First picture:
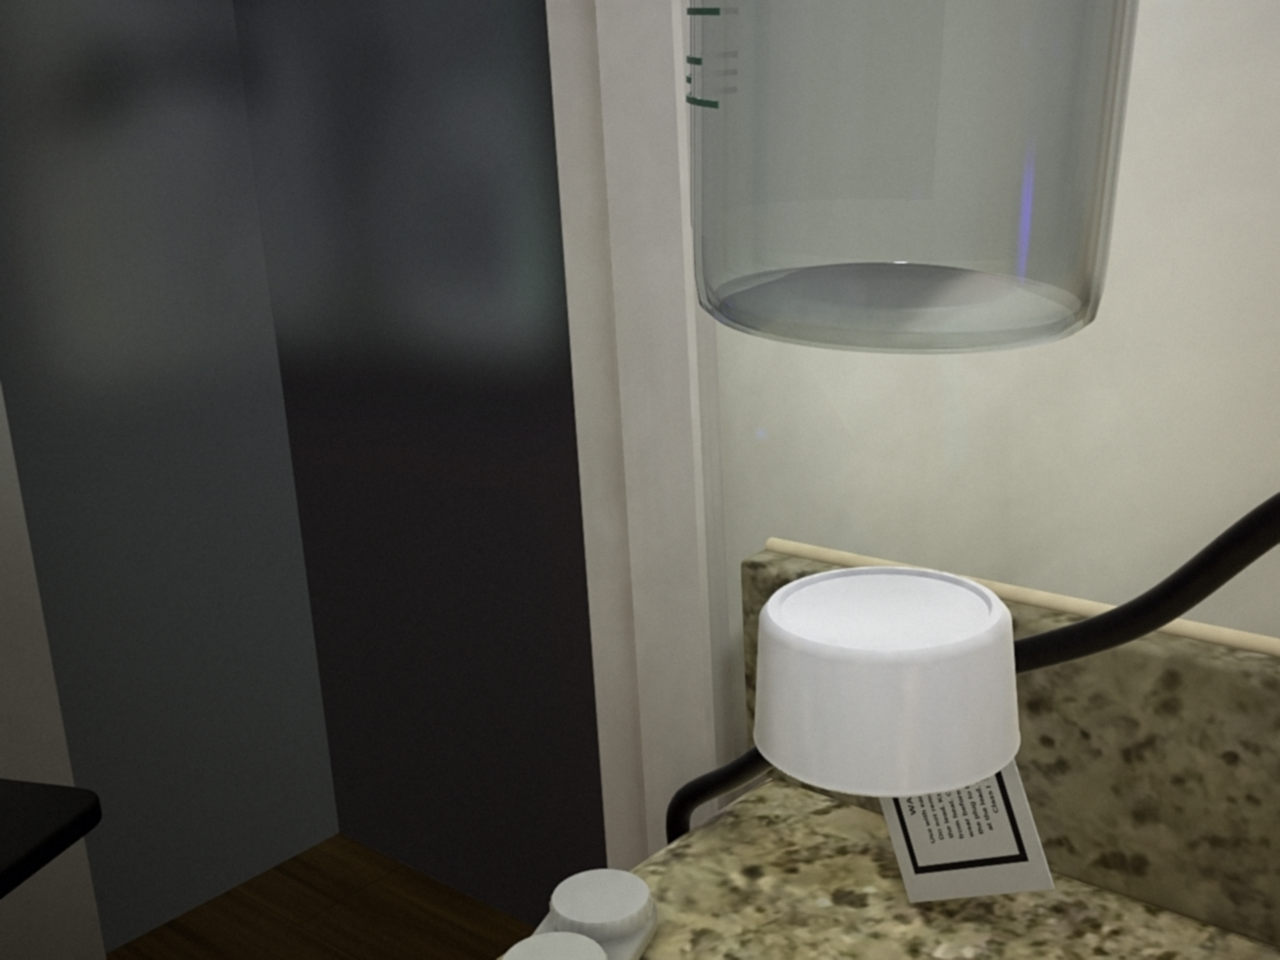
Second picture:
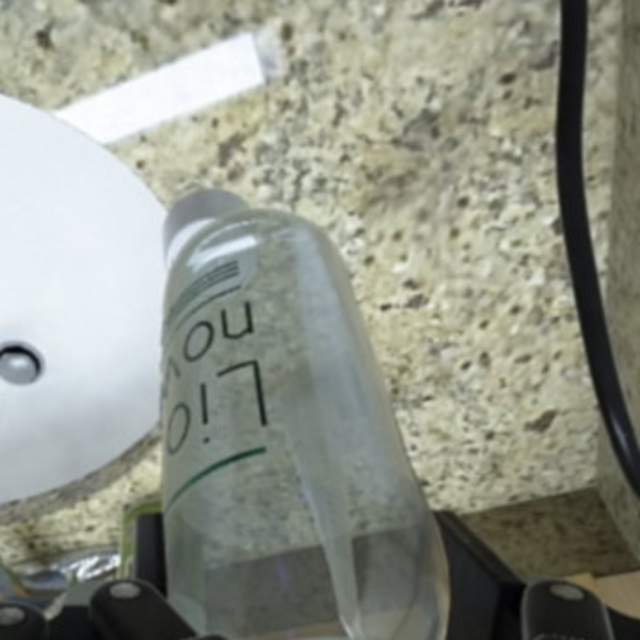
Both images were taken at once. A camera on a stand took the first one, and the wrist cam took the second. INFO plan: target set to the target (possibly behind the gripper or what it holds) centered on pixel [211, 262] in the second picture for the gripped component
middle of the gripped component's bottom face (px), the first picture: [893, 312]
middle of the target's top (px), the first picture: [883, 604]
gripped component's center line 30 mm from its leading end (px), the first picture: [905, 90]
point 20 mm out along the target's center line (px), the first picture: [882, 463]
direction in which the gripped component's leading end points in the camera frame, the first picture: [0.00, 0.95, 0.32]
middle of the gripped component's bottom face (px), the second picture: [253, 287]
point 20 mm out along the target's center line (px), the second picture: [213, 291]
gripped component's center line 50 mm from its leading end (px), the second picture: [270, 397]
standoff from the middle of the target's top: 37.5 mm
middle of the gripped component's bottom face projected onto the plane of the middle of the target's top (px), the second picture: [245, 231]
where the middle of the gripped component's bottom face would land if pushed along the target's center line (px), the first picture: [895, 565]

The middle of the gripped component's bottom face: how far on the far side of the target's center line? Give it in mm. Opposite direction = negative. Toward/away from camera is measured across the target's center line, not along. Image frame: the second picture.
-9.7

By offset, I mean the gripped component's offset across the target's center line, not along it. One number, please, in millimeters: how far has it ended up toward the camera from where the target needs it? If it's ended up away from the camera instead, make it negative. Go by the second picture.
+9.7 mm

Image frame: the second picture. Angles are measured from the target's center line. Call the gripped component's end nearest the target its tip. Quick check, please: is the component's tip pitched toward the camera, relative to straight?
Yes

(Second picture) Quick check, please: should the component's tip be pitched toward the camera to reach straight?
No

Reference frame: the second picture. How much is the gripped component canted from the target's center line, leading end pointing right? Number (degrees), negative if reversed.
-1

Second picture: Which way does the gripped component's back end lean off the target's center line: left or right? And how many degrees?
right, 1°

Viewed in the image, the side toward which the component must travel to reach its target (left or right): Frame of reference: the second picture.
Left

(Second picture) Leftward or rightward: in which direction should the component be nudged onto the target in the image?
Leftward
